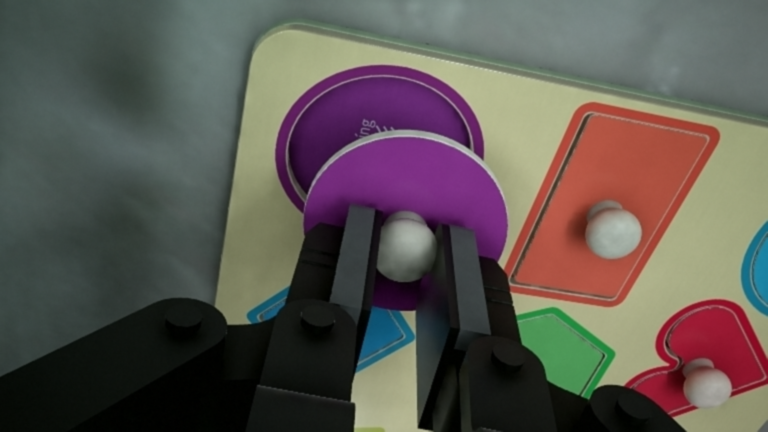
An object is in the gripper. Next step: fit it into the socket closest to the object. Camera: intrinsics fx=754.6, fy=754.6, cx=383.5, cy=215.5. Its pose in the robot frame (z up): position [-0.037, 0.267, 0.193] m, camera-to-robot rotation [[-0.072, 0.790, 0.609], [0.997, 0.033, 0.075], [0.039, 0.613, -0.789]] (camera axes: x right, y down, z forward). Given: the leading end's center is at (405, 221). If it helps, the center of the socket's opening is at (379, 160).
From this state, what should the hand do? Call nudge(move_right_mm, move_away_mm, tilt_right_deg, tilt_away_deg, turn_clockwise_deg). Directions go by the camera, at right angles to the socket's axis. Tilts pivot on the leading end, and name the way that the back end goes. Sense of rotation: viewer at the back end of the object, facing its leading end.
nudge(-4.5, -0.1, 4, 7, 0)
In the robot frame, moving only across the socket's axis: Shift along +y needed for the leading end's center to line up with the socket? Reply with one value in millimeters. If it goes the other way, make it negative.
-4.5
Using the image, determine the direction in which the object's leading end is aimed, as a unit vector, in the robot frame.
[0.12, 0.08, -0.99]
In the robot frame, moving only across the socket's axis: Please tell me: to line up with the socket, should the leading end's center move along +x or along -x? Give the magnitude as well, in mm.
+x, 0.6 mm
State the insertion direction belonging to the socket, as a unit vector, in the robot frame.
[0.00, 0.00, -1.00]
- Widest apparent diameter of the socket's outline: 184 px
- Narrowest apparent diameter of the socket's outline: 154 px
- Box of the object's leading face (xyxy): [304, 129, 506, 302]
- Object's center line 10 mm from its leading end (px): (404, 247)
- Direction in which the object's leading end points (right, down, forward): [0.04, -0.51, 0.86]
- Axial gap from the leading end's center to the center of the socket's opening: 24.0 mm
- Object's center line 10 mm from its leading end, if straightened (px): (408, 252)
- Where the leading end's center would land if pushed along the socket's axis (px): (399, 158)
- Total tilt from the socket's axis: 8°
